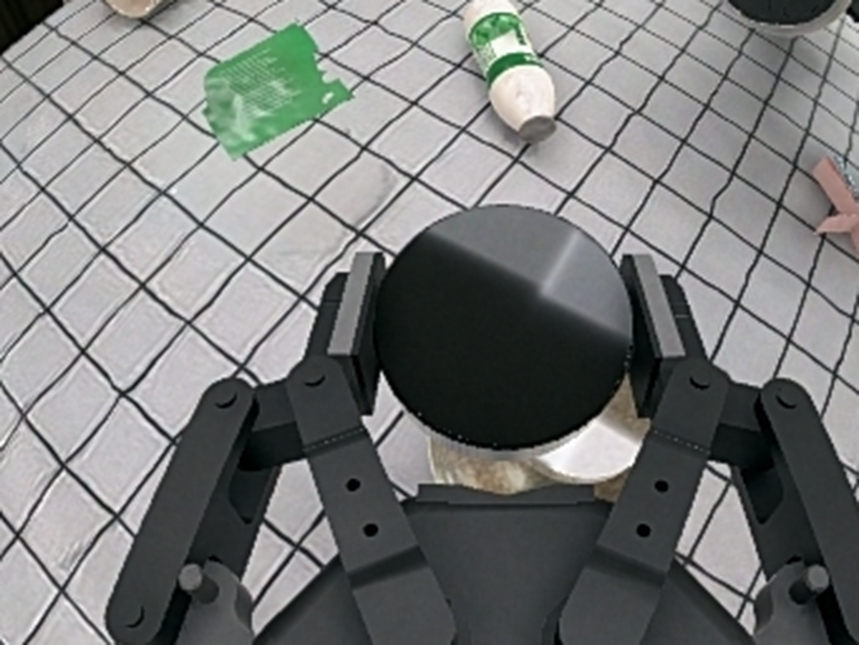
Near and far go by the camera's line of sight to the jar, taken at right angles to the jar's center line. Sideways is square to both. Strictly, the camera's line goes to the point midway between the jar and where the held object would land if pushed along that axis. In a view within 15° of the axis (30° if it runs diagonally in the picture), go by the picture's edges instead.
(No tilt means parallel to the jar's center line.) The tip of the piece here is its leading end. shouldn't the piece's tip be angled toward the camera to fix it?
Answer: yes
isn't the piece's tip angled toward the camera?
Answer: no
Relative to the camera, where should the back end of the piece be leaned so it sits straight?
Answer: Away from the camera
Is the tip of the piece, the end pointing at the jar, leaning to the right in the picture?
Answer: Yes
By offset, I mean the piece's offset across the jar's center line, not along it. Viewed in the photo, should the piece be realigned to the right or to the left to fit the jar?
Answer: Right
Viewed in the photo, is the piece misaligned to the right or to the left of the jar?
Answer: Left
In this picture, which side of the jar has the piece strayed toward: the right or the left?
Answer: It has strayed toward the left.
